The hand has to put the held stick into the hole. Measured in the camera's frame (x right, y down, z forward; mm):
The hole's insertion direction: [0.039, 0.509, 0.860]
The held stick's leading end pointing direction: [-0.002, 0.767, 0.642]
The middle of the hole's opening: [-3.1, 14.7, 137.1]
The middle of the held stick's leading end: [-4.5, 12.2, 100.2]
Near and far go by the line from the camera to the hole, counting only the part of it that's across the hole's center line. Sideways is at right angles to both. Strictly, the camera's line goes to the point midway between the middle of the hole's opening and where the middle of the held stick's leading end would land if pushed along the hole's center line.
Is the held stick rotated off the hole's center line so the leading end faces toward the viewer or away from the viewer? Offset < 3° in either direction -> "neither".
Toward
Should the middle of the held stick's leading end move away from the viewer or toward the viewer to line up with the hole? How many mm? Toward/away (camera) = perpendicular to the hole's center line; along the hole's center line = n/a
Away, 16.5 mm
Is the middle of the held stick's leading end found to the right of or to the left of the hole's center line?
Left
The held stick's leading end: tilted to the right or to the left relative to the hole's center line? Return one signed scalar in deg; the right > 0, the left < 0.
-5
